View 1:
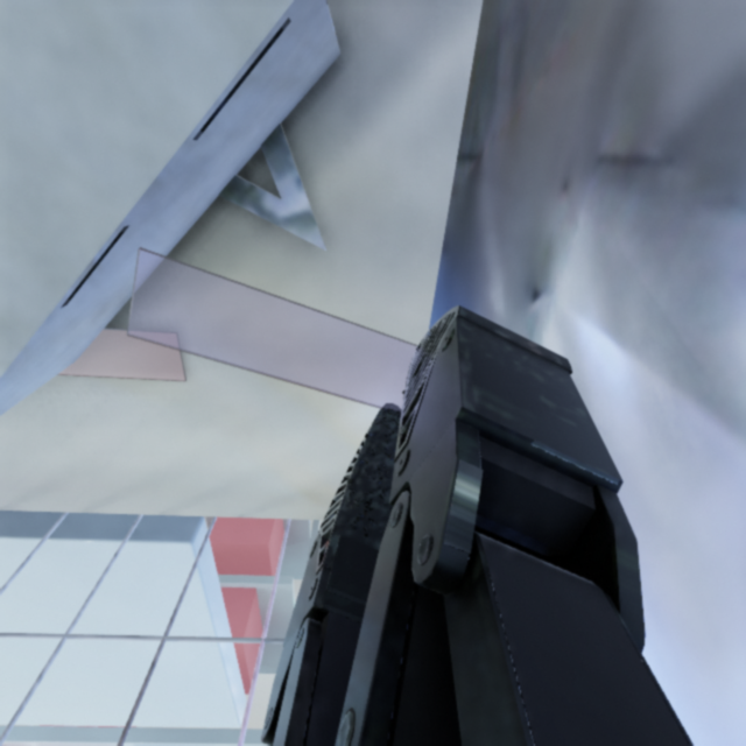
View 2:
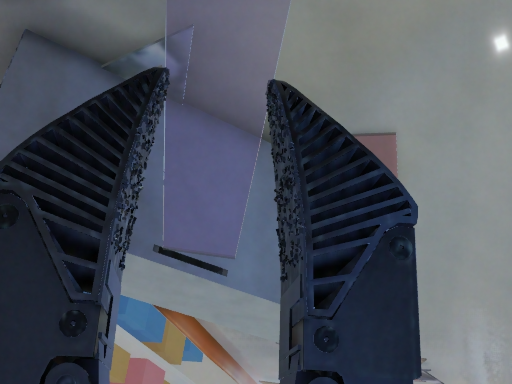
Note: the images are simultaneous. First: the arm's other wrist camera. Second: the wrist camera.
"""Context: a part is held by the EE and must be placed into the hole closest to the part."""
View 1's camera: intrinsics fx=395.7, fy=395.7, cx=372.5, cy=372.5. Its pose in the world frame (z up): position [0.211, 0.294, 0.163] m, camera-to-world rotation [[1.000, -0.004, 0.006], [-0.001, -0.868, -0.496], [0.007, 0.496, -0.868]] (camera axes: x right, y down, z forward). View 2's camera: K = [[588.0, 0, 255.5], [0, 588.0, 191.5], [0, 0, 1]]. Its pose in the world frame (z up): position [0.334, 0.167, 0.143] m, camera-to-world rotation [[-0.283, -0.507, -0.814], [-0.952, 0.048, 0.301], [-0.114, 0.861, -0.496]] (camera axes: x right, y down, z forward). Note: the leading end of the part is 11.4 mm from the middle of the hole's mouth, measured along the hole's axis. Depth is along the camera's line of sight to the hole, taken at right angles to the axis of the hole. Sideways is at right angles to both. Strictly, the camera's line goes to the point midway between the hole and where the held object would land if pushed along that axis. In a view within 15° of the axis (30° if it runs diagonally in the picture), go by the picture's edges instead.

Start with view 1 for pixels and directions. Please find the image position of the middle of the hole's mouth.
[93, 268]
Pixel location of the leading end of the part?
[133, 293]
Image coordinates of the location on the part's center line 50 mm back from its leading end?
[301, 347]
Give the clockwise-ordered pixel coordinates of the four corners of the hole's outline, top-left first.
[119, 233], [124, 231], [70, 300], [64, 303]
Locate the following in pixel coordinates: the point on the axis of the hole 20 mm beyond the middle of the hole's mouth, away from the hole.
[156, 318]
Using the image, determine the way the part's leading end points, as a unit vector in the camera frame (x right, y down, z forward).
[-0.91, -0.29, -0.30]
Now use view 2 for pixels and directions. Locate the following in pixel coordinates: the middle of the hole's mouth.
[191, 260]
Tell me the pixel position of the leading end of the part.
[199, 252]
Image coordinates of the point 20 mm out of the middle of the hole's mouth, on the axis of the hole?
[214, 245]
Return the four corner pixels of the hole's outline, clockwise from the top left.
[159, 246], [223, 268], [222, 274], [158, 252]
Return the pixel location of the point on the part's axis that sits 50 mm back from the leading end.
[208, 175]
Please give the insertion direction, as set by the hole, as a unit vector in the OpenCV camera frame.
[-0.53, 0.37, 0.77]
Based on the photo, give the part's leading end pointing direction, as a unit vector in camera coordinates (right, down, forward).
[-0.13, 0.58, 0.81]
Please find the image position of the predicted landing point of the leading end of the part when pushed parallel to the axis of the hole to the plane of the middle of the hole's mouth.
[186, 261]
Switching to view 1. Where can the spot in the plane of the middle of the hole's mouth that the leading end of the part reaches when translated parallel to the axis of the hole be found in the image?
[96, 263]
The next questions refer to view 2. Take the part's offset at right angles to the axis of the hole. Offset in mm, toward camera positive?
2.0 mm
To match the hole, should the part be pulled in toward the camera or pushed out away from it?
Pushed out
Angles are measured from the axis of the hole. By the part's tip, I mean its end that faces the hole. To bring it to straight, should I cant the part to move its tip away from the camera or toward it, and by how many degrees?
Tip toward the camera, 13°
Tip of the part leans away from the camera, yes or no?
Yes
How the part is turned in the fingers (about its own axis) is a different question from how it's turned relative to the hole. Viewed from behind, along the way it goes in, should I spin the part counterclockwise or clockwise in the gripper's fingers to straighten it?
counterclockwise
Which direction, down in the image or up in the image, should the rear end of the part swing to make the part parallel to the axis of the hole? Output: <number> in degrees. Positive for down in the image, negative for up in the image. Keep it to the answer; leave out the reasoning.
22
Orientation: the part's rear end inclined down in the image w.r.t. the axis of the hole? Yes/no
no
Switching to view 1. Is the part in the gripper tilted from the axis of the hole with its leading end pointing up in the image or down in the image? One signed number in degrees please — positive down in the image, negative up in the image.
24
